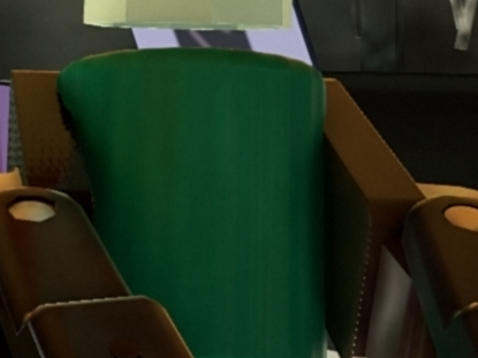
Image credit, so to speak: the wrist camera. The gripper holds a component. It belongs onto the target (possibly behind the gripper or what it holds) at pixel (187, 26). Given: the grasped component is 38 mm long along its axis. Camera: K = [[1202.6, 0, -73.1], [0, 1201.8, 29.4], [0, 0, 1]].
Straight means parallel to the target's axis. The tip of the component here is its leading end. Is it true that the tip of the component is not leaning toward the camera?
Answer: Yes
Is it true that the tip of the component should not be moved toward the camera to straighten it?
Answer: No
